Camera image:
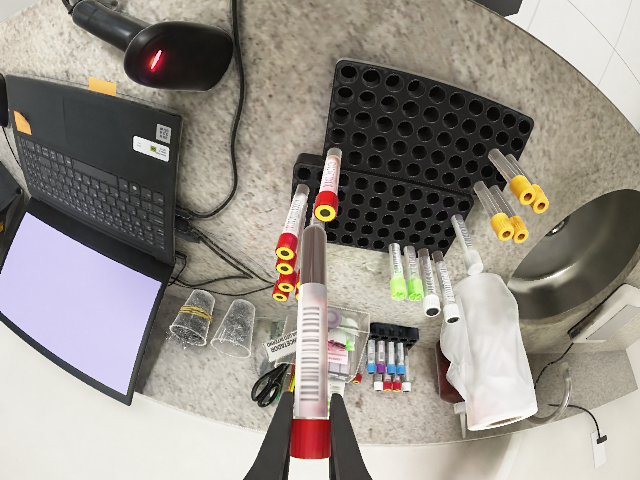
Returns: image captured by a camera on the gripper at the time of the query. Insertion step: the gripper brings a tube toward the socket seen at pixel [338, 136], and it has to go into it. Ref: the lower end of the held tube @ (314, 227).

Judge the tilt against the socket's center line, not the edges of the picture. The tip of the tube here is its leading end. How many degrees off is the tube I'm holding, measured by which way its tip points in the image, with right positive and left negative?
-7.1°
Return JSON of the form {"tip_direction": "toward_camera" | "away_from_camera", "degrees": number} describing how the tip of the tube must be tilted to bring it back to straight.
{"tip_direction": "away_from_camera", "degrees": 9.7}
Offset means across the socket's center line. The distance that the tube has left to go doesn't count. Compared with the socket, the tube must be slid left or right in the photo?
Right
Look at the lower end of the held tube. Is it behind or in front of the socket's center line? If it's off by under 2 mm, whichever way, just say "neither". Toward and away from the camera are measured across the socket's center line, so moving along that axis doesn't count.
behind
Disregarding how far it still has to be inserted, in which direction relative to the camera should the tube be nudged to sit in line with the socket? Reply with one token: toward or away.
toward
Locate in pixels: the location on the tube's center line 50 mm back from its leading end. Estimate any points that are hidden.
(312, 320)
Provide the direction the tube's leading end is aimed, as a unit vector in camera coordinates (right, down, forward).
[0.01, -0.81, 0.59]
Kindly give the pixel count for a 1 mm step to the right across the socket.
1.2
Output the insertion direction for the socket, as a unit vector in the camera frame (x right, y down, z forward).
[0.11, -0.68, 0.72]
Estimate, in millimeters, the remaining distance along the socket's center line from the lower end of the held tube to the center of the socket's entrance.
114 mm
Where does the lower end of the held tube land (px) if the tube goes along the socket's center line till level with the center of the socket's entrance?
(331, 140)
